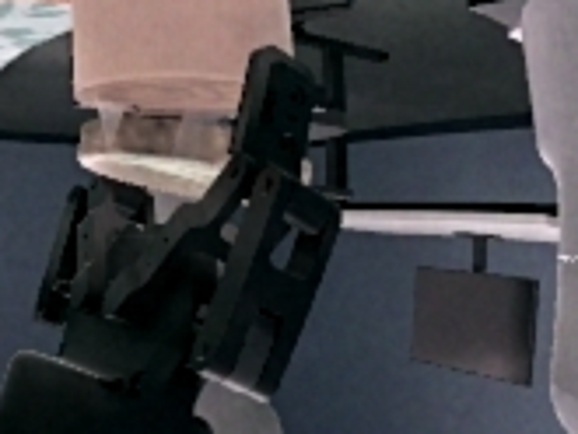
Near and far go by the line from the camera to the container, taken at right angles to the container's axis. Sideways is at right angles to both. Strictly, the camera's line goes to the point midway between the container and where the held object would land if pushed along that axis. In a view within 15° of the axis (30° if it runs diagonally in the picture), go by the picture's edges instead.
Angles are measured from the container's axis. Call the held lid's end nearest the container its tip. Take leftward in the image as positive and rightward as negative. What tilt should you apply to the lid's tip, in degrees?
8°
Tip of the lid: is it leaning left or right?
Right.
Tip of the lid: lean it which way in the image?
Left
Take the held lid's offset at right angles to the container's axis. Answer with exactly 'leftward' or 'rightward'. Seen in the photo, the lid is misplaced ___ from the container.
rightward
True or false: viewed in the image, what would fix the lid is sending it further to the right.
False
